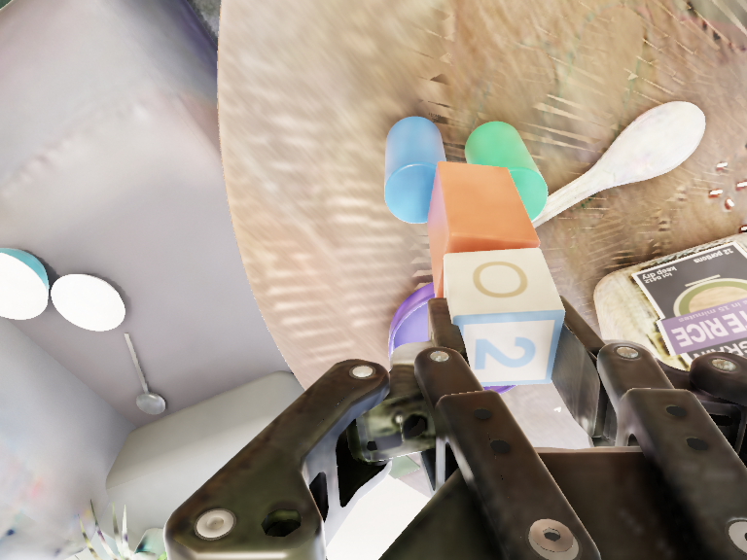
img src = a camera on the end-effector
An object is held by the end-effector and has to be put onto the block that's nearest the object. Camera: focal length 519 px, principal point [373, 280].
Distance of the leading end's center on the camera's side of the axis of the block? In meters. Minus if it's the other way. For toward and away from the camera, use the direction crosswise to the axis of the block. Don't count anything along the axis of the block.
-0.0029
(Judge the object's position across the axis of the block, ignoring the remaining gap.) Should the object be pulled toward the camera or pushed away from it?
pulled
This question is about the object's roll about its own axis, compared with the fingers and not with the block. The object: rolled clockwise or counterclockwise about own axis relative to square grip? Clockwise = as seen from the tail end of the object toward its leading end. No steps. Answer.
Counterclockwise
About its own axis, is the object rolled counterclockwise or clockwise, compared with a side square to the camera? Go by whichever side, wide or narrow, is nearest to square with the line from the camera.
Clockwise
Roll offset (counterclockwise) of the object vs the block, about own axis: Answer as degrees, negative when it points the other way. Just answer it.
11
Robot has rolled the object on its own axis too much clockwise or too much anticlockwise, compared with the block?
anticlockwise
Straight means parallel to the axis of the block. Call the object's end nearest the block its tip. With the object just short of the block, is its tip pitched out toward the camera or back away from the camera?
Out toward the camera
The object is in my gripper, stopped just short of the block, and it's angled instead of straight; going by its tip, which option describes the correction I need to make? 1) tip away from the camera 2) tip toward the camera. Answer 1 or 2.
1
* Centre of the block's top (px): [486, 275]
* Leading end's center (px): [489, 286]
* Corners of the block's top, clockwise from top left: [450, 232], [542, 241], [518, 313], [434, 305]
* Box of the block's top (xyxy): [434, 232, 542, 313]
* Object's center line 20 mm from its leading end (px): [499, 327]
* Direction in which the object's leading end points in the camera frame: [0.02, -0.62, 0.78]
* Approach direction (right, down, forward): [0.03, -0.58, 0.81]
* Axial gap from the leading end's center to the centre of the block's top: 0.0024 m
